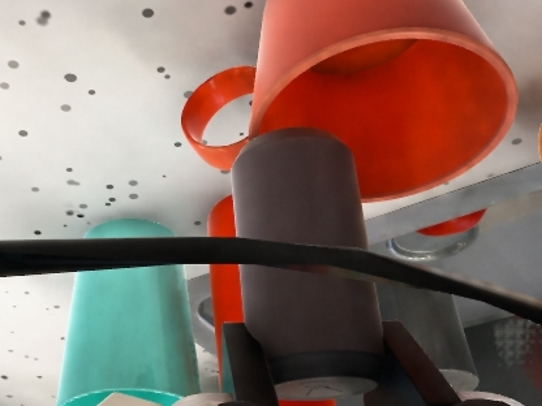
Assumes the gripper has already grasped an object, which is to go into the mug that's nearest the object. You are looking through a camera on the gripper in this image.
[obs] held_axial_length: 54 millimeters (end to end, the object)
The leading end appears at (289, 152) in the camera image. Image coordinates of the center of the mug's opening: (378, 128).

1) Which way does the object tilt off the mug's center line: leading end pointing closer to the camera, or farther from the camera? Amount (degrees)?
closer, 11°

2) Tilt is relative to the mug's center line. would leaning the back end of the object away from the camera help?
no

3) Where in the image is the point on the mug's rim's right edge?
(507, 102)

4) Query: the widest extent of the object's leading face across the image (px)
110 px

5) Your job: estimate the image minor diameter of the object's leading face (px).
51 px

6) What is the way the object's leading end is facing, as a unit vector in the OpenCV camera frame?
[-0.02, -0.90, 0.43]

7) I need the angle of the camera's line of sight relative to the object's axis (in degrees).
62°

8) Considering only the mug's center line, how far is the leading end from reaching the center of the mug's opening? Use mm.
3 mm

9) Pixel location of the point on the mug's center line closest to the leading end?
(381, 138)

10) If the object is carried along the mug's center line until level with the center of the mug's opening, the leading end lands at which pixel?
(288, 143)
